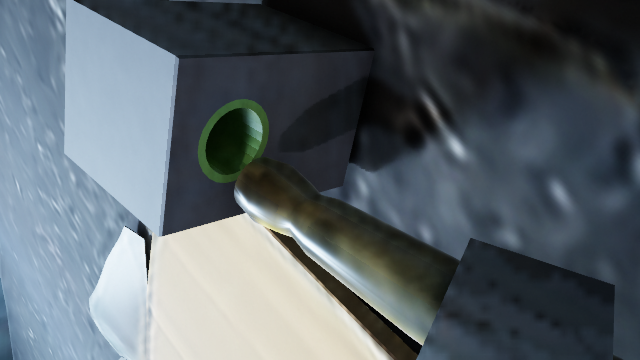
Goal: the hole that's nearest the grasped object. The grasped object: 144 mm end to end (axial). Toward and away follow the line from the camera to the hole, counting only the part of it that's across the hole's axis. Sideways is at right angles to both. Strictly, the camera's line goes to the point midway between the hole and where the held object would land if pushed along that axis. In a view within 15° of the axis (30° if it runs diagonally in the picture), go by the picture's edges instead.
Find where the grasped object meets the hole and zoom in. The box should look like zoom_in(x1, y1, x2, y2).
zoom_in(100, 40, 420, 360)
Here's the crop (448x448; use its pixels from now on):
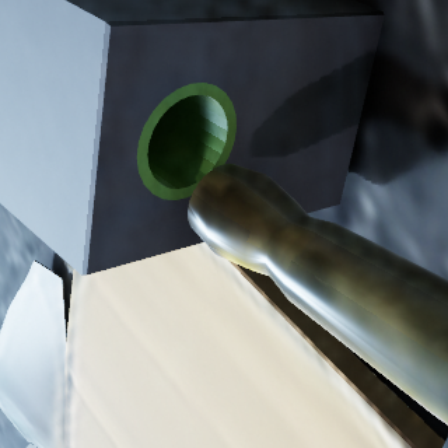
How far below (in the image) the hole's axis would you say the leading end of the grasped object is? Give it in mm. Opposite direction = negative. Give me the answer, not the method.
+4
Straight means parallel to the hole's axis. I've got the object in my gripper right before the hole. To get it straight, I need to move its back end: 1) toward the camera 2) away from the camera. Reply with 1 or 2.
1
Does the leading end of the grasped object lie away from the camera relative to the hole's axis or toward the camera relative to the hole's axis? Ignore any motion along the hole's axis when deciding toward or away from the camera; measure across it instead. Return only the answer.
away
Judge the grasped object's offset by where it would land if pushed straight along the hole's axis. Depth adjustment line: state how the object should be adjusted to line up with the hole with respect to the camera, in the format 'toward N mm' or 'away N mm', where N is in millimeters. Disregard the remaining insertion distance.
toward 3 mm
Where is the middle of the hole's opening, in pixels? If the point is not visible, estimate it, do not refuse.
(189, 142)
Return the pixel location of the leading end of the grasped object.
(206, 191)
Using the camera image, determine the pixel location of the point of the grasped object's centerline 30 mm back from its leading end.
(403, 322)
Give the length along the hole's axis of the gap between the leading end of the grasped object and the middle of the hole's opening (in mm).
4 mm
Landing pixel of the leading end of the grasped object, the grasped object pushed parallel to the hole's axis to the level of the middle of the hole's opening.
(185, 177)
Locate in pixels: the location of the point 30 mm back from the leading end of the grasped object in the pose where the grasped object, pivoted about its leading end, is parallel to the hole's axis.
(396, 318)
